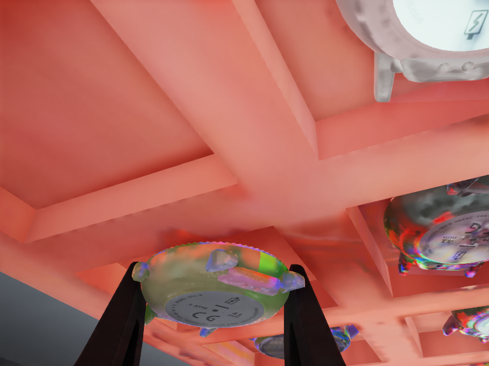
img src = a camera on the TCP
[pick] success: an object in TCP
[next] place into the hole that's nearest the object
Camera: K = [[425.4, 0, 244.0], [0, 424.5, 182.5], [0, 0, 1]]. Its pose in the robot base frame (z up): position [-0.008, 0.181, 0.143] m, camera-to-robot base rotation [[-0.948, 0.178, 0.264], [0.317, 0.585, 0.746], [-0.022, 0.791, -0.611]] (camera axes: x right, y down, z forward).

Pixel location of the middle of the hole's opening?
(214, 290)
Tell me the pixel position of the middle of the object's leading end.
(216, 273)
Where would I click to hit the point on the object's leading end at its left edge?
(142, 271)
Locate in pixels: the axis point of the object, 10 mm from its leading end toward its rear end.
(215, 307)
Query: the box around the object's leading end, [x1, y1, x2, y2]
[142, 237, 289, 301]
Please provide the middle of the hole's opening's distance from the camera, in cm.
14.6 cm
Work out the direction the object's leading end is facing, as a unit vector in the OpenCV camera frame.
[0.00, -0.80, 0.61]
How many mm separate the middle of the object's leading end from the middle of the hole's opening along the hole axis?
3 mm
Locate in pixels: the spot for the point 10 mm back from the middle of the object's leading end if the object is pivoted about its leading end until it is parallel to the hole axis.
(214, 307)
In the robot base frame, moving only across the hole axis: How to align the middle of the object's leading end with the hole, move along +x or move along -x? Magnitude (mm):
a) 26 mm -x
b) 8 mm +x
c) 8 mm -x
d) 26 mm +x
b
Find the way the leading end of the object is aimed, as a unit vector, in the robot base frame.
[0.01, -0.01, -1.00]
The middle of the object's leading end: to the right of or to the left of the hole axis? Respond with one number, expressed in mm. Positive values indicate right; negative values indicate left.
0
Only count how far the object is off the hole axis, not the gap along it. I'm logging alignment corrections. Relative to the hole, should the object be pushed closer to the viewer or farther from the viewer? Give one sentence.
It should be pushed farther from the viewer.
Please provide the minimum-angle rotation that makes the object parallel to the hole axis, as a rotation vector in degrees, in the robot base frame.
[1, 1, 0]
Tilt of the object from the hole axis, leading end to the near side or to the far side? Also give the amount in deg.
0°
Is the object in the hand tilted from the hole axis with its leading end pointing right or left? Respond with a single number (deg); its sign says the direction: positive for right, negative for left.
-1
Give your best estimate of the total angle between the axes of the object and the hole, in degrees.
1°
